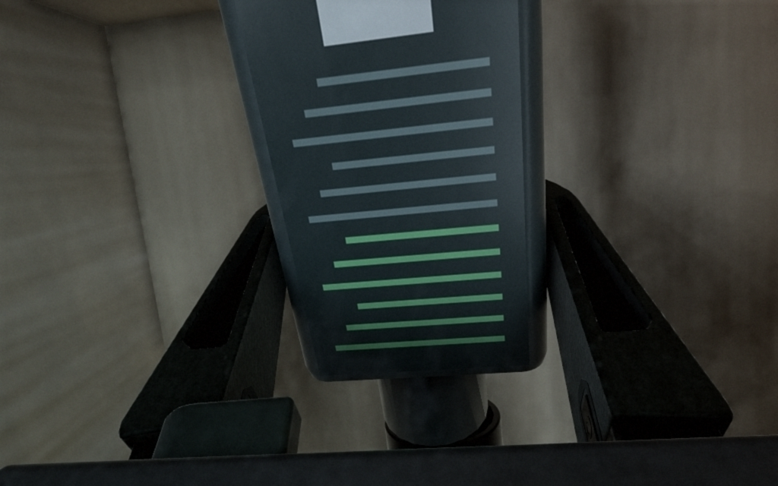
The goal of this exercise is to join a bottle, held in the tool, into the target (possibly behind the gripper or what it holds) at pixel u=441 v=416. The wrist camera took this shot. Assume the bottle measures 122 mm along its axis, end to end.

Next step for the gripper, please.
Tilt the bottle's tail end 15° away from the viewer, pivoting on its leading end. Shift the bottle 2 mm to the right and 9 mm away from the viewer. Then push it straight in.
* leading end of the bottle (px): (435, 406)
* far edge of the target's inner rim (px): (439, 393)
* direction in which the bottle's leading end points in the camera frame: [0.13, 0.90, 0.42]
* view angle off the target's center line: 63°
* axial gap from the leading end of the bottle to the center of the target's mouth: 8 mm
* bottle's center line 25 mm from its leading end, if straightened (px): (426, 325)
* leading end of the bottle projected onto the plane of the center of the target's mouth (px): (437, 430)
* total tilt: 15°
